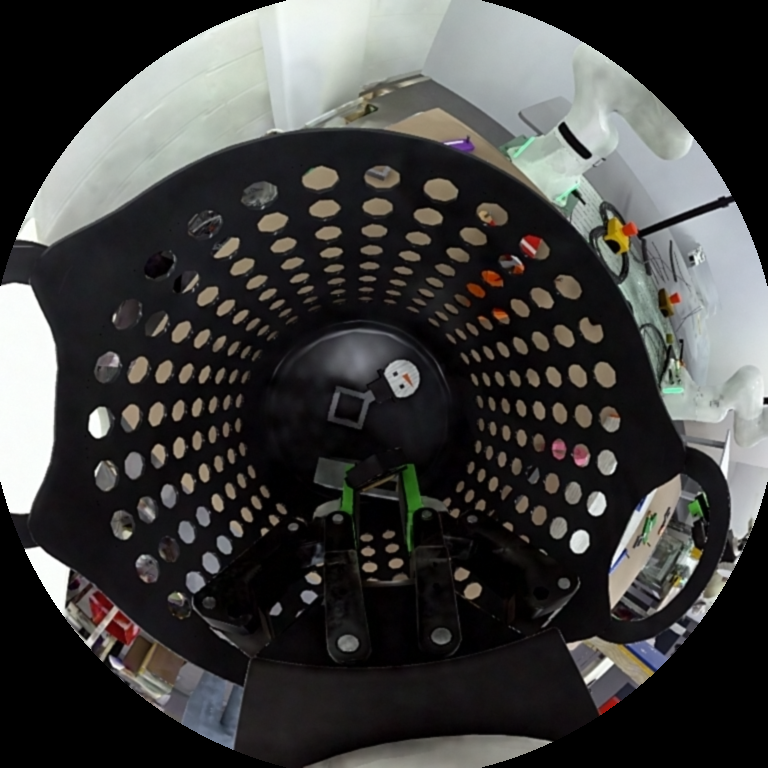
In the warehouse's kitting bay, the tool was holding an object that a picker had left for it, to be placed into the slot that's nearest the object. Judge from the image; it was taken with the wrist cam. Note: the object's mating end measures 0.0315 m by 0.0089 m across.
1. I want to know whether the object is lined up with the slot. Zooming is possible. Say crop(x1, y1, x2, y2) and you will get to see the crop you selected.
crop(310, 430, 410, 530)
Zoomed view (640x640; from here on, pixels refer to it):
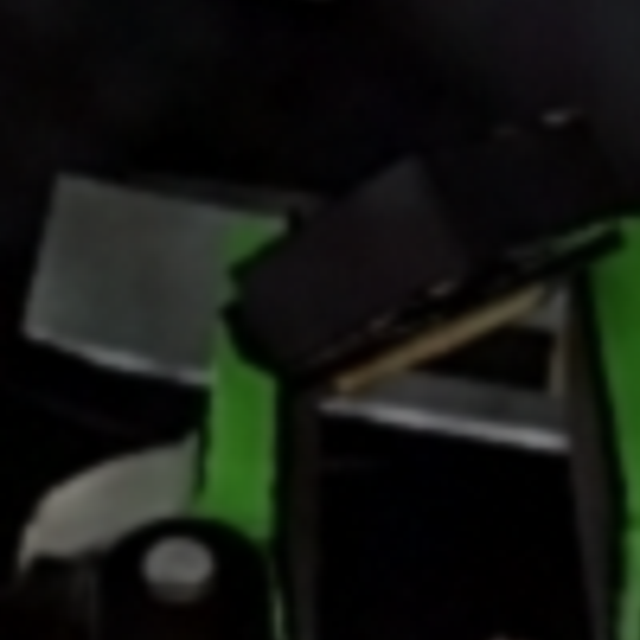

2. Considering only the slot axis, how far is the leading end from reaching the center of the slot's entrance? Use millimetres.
Unclear when looking along the axis: roughly 4 to 23 mm. A side view would help.

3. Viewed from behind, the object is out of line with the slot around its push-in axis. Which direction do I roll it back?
Clockwise

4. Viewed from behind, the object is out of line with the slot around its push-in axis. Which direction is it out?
Counterclockwise
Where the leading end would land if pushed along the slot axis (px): [414, 327]
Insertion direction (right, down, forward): [-0.04, 0.43, 0.90]
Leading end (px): [415, 318]

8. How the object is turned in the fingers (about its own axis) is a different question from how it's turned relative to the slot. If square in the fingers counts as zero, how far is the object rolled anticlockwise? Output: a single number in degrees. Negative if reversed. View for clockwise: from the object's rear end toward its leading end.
+23
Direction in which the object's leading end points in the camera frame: [-0.05, 0.44, 0.90]
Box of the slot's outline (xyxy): [254, 251, 584, 397]
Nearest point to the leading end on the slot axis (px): [421, 316]

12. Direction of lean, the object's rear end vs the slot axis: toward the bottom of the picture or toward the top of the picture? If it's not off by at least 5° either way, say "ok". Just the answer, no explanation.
ok

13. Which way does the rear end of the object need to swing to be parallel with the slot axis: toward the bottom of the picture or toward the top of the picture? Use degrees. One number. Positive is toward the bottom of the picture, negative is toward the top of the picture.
+1
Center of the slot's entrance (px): [420, 325]
